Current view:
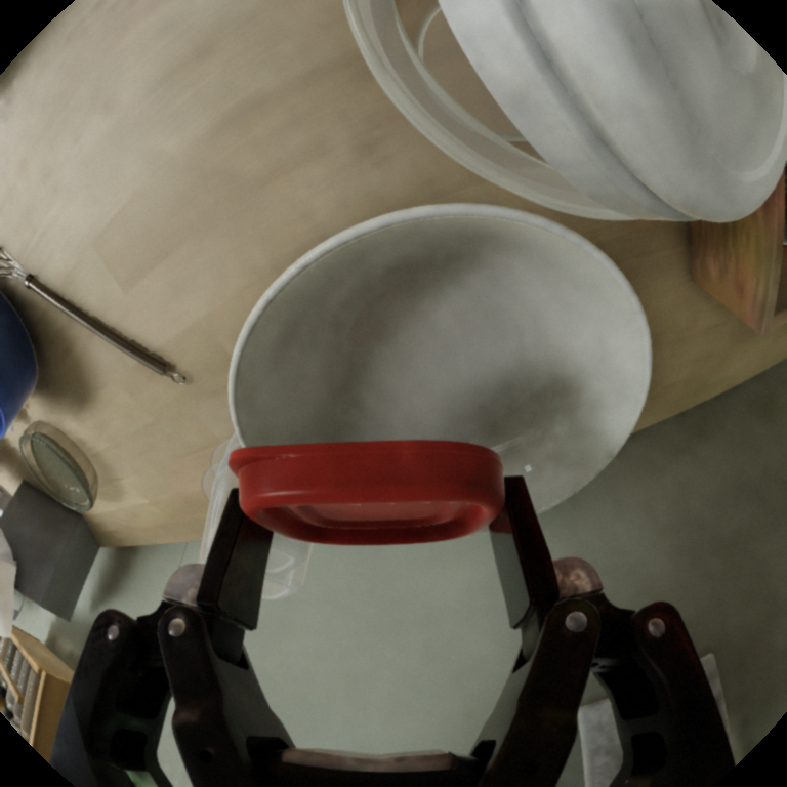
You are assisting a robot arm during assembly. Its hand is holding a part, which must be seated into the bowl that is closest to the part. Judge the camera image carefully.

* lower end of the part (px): x=370, y=488
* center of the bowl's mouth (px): x=452, y=442
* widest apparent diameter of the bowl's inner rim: 412 px
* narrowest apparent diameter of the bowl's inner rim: 317 px
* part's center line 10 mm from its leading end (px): x=370, y=523
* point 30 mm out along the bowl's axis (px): x=464, y=523
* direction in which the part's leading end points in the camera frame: [-0.03, -0.84, 0.54]
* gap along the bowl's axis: 19.5 mm
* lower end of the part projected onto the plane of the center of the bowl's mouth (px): x=372, y=438

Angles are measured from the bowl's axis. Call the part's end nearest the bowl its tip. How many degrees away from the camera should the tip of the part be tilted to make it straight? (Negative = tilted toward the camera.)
17.9°

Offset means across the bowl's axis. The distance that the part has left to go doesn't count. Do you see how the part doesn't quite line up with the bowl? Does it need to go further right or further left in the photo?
It needs to go further right.

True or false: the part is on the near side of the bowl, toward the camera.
True

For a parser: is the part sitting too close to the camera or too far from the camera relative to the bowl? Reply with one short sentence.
It is too close to the camera.

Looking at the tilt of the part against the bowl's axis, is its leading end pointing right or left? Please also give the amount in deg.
0.0 degrees
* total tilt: 17.9 degrees
